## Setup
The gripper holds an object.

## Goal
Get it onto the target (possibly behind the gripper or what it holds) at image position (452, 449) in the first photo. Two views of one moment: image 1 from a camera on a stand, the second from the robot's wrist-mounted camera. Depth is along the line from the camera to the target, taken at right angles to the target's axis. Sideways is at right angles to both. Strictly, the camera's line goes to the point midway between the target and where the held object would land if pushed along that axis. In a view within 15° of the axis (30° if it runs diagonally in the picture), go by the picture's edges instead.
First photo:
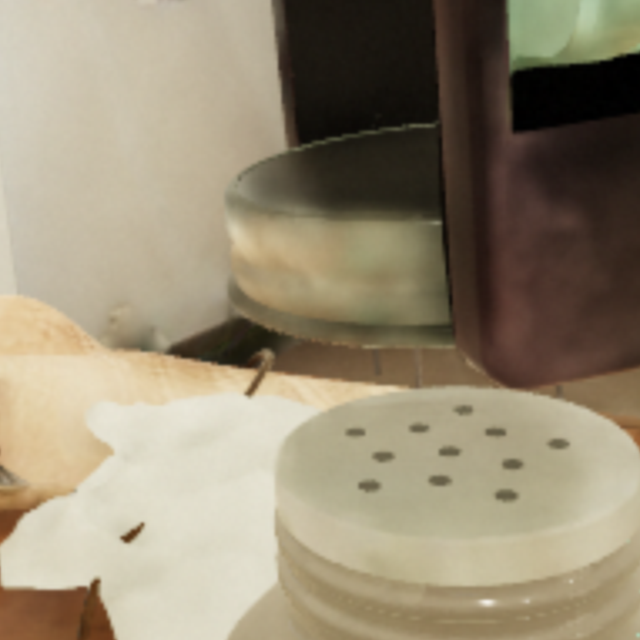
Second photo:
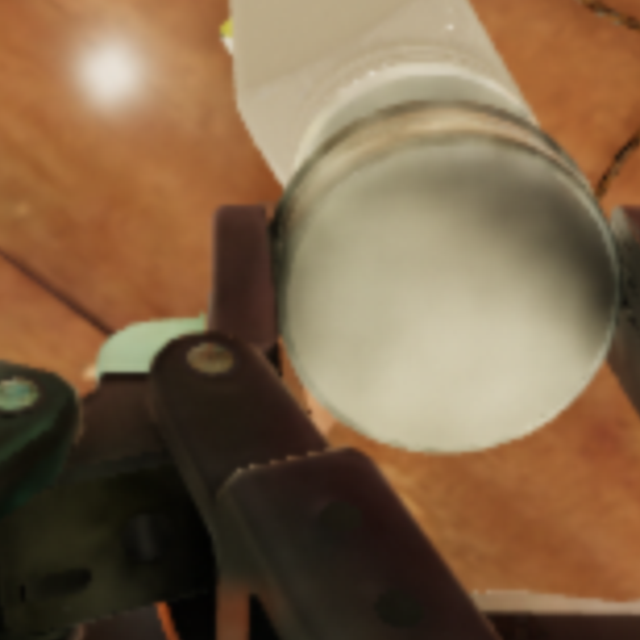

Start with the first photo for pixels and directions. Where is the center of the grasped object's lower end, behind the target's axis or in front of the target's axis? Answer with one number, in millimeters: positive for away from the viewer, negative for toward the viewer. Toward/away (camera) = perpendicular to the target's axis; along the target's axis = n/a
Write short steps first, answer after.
The first photo: leading end at (444, 270), target at (452, 449)
The second photo: leading end at (433, 260), target at (425, 198)
Let g be the gap along the axis, d the offset away from the first photo's camera, and s the offset to the right in the first photo
s ≈ -0.1 mm
In the first photo it looks 18.0 mm out along the axis: 0.91 g + 0.42 d = 18.0
In the second photo it looks -2.2 mm across the axis (right is positive): 0.71 d - 0.71 s = -2.2
Solving: g = 21.3 mm, d = -3.2 mm
Final answer: -3.2
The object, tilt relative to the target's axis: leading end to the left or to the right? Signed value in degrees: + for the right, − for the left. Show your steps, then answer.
Leading end at (444, 270)
10 mm back along its center line: (437, 174)
If it were straight, that would be at (440, 174)
The difference has a component of 3.6 px to the left
At about 10.22 px/mm, that's 3.6 / 10.22 = 0.4 mm
Its tail end leans asin(0.4 / 10) = 2° that way, so its leading end points to the right
Final answer: +2
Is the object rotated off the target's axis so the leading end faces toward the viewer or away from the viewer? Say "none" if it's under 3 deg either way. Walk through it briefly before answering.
Leading end at (444, 270)
10 mm back along its center line: (437, 174)
If it were straight, that would be at (440, 174)
The difference has a component of 0.5 px toward the viewer
At about 2.1 px/mm, that's 0.5 / 2.1 = 0.2 mm
Its tail end leans asin(0.2 / 10) = 1° that way, so its leading end points away from the viewer
Final answer: none
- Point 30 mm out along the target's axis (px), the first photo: (441, 178)
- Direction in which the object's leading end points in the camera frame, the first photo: [0.13, 0.96, 0.25]
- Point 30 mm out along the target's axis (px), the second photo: (469, 302)
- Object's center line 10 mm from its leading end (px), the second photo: (448, 295)
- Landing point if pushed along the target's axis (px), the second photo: (406, 191)
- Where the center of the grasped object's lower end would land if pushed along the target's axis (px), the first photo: (452, 462)
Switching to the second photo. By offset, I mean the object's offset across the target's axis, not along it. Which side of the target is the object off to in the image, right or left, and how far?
Left, 2.2 mm
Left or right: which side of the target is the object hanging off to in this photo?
left
